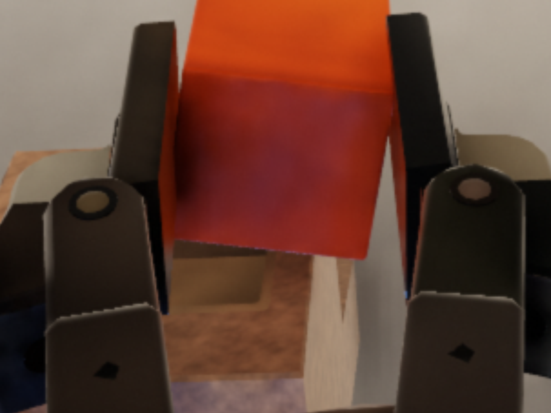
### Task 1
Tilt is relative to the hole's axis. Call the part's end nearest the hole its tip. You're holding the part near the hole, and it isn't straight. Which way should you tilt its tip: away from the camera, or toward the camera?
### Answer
toward
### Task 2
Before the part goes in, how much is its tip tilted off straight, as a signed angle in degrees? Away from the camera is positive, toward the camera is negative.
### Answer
+2.9°
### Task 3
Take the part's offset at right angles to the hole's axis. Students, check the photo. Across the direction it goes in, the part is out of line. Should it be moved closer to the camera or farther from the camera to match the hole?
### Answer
Farther
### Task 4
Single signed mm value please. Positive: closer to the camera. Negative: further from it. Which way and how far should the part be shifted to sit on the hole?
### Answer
-11
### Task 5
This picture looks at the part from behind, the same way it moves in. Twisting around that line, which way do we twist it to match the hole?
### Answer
Clockwise.
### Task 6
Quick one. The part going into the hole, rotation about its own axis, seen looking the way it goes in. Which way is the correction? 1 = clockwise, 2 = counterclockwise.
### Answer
1
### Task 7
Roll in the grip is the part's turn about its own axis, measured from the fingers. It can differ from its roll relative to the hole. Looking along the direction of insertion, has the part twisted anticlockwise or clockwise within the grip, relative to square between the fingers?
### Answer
clockwise
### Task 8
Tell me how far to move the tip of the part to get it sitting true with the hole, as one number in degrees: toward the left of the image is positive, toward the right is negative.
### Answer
-12.1°
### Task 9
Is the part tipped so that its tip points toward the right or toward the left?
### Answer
Its tip points toward the left.
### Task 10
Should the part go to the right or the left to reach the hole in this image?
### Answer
The left
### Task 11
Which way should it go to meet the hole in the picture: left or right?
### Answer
Left
